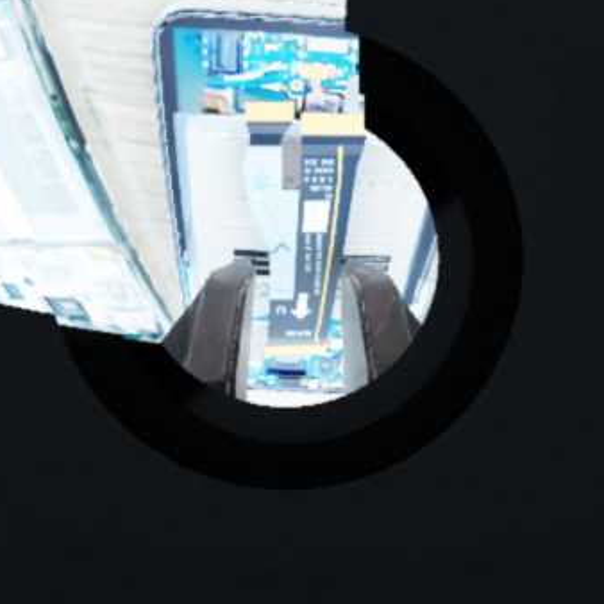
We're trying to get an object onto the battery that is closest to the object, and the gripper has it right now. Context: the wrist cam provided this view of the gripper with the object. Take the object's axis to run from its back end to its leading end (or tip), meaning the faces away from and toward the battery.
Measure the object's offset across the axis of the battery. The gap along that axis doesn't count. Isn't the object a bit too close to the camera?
Yes
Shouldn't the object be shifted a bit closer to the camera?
No
